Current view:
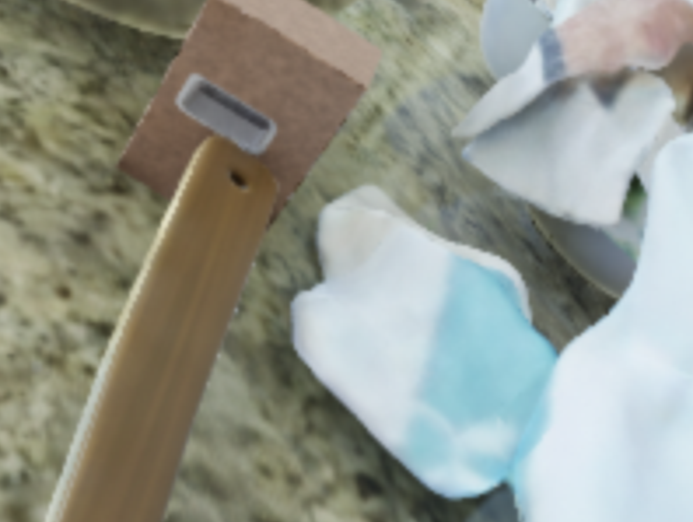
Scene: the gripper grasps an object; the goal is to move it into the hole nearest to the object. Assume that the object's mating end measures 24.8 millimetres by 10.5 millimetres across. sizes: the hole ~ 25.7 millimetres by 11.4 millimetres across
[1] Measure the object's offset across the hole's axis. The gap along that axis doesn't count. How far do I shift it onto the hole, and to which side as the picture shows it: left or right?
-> 7 mm to the left
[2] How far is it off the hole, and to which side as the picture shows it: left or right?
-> 7 mm to the right
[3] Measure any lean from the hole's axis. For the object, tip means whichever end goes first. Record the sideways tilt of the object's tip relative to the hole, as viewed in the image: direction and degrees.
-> Left, 4°
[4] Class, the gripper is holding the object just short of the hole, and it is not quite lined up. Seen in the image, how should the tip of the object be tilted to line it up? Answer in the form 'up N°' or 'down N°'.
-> down 3°
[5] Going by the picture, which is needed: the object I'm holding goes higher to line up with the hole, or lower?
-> higher
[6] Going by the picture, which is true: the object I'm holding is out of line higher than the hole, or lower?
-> lower
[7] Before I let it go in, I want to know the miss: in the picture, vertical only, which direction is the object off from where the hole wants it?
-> Down
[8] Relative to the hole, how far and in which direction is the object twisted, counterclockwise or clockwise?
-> It's twisted 9° clockwise.
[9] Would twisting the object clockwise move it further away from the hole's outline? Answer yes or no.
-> Yes
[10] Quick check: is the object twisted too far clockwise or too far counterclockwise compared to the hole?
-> clockwise
